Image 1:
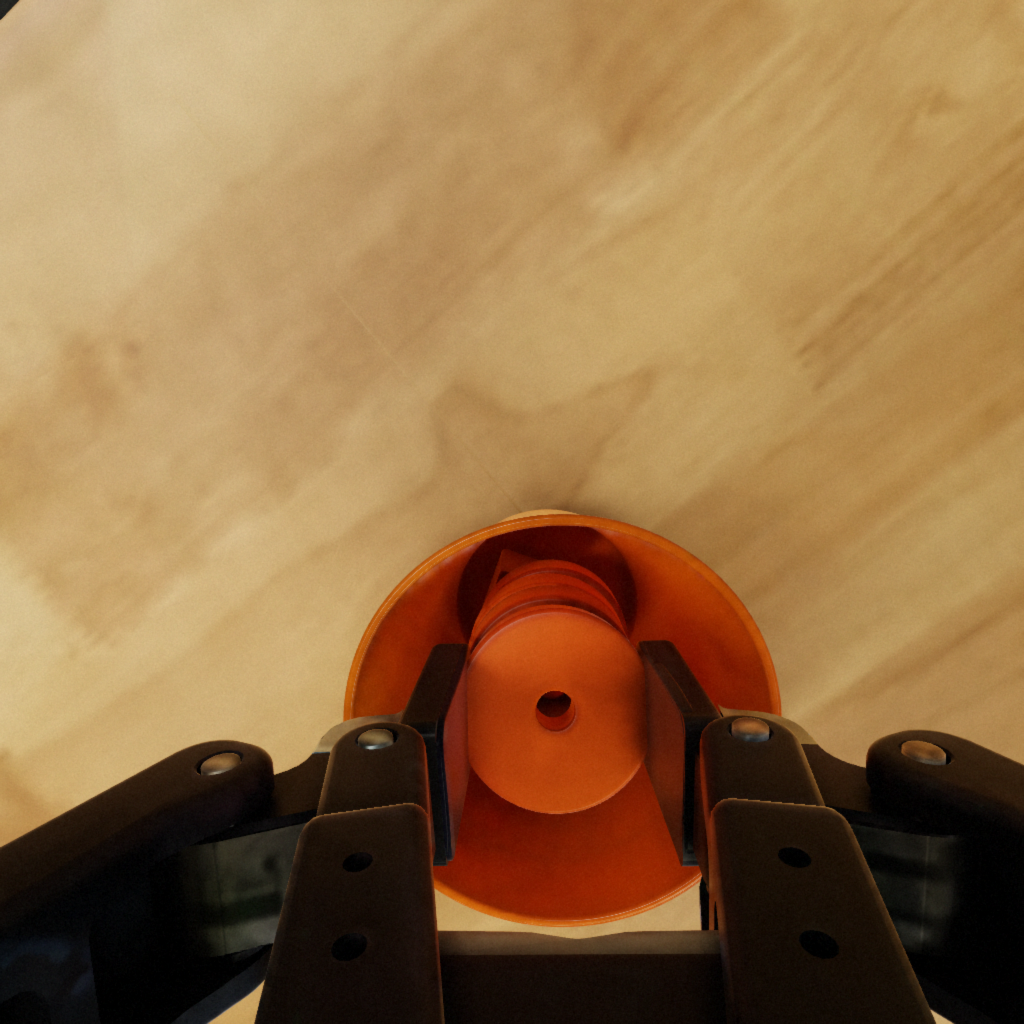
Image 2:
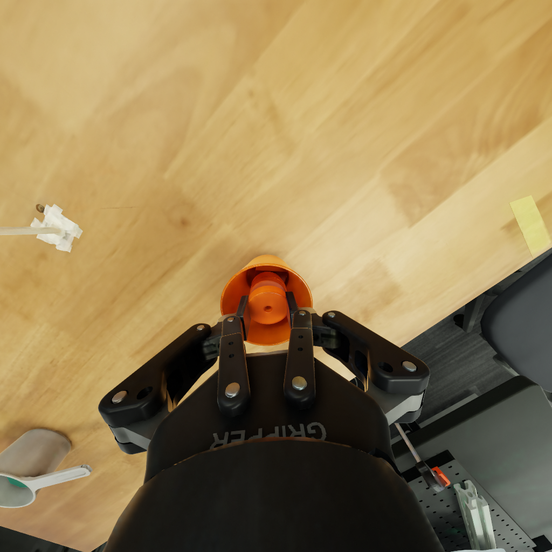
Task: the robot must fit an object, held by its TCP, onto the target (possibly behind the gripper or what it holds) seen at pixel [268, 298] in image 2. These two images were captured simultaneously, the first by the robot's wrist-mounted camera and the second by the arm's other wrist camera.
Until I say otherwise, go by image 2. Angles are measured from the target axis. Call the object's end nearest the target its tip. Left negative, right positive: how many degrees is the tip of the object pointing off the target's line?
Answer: -1.9°
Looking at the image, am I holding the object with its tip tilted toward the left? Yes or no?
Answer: Yes
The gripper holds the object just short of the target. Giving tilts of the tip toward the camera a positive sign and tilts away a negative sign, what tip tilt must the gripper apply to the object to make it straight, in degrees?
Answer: -12.3°
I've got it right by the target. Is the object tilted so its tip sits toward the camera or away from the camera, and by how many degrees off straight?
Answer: Tip toward the camera, 12.3°
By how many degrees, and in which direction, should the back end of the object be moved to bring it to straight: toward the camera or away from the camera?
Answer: 12.3°, toward the camera
